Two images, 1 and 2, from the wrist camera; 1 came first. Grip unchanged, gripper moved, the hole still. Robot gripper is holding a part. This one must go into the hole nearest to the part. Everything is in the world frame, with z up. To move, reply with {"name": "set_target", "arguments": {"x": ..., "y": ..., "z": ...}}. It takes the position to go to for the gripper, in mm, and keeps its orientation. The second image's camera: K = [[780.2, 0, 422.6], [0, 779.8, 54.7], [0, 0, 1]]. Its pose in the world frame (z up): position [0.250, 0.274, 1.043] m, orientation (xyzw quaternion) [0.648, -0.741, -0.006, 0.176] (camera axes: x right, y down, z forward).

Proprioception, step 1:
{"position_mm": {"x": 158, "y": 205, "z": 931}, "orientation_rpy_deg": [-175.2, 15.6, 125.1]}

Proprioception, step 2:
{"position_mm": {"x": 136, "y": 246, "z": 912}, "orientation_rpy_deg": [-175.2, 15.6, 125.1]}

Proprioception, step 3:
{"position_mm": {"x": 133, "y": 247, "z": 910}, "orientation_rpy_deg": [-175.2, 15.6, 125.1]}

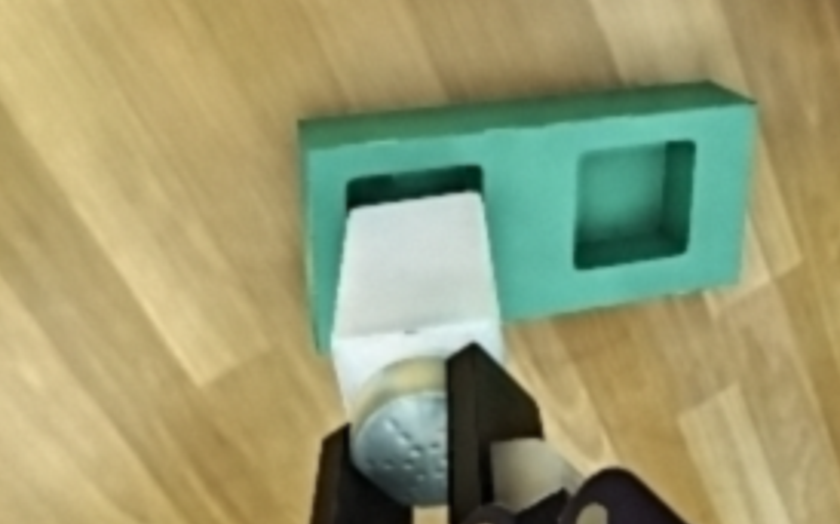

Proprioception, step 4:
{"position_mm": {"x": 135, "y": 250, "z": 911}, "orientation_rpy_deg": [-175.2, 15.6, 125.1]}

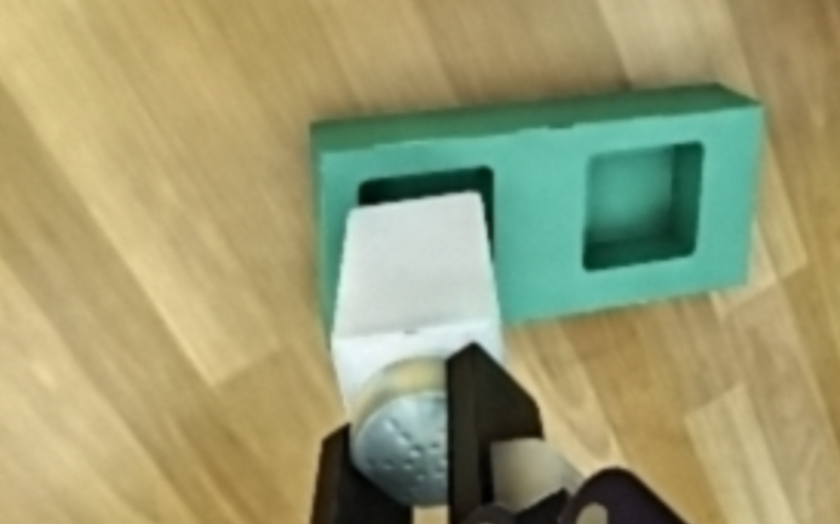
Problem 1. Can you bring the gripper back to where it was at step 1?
{"name": "set_target", "arguments": {"x": 158, "y": 205, "z": 931}}

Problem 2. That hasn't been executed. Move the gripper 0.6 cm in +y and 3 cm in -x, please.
{"name": "set_target", "arguments": {"x": 105, "y": 256, "z": 911}}
